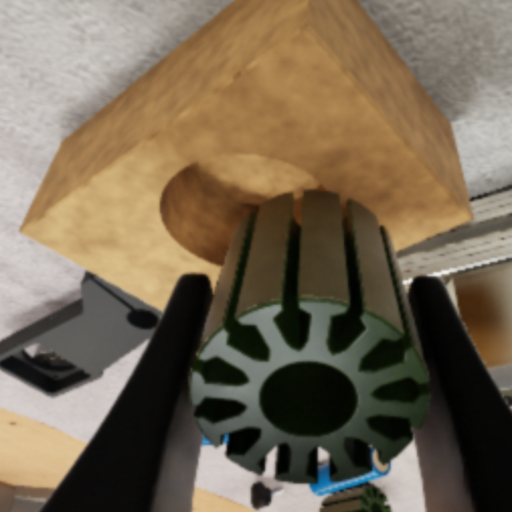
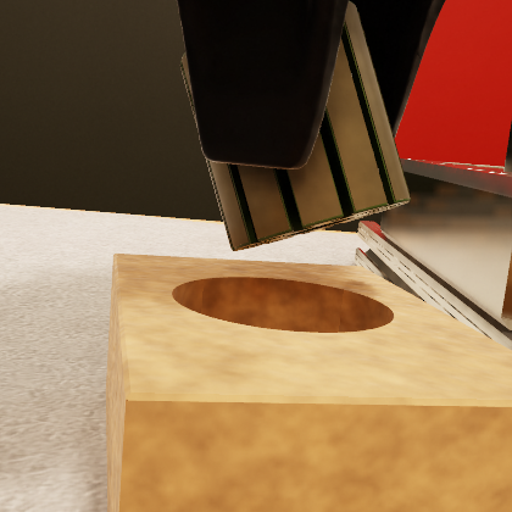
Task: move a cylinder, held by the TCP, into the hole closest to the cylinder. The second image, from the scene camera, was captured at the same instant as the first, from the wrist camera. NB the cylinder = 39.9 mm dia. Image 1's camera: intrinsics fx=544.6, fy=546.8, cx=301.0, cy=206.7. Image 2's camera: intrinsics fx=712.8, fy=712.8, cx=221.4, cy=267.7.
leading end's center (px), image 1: (310, 267)
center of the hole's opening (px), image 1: (249, 219)
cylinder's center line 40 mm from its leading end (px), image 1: (308, 389)
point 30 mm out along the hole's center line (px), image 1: (236, 325)
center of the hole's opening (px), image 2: (281, 300)
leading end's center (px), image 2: (320, 227)
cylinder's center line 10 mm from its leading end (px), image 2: (307, 182)
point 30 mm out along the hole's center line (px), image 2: (297, 151)
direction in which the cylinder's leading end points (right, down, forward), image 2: [0.27, 0.96, -0.01]
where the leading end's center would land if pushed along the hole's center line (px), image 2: (313, 289)
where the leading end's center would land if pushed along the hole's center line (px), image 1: (311, 222)
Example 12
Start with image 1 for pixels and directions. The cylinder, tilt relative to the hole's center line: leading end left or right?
right
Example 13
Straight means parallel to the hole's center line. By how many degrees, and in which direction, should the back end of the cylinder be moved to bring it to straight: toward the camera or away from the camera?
23°, away from the camera
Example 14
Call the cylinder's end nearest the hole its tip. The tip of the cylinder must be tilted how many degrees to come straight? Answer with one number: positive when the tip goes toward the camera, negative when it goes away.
+23°
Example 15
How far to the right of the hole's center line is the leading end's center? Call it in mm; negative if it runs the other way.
15.9
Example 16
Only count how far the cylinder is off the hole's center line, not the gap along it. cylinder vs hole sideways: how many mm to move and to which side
15.9 mm, left
